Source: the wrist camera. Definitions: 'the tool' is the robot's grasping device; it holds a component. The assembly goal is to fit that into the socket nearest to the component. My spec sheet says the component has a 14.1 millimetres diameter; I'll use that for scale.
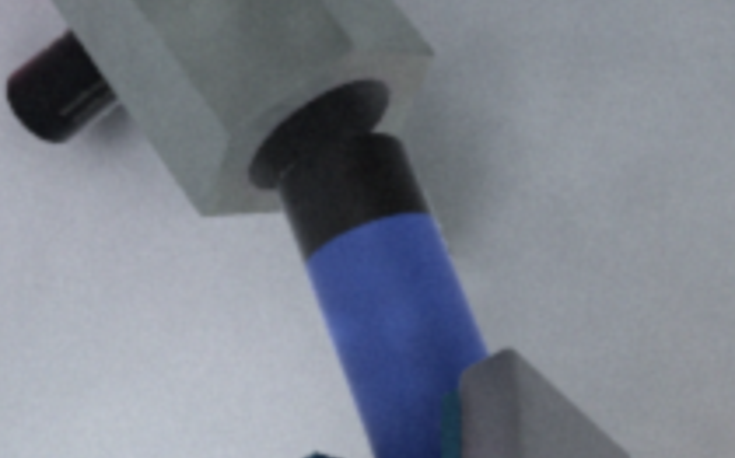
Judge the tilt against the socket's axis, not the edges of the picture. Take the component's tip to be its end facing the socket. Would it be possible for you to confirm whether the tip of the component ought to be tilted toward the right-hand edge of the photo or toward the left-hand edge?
It ought to be tilted toward the left-hand edge.
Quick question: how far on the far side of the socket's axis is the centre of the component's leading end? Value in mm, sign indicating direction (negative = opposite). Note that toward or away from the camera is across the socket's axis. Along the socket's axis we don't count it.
-2.8
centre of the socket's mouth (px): [320, 135]
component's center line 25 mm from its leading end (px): [420, 374]
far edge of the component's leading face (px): [349, 173]
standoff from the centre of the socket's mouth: 3.8 mm
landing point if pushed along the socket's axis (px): [315, 126]
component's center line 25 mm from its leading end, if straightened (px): [474, 343]
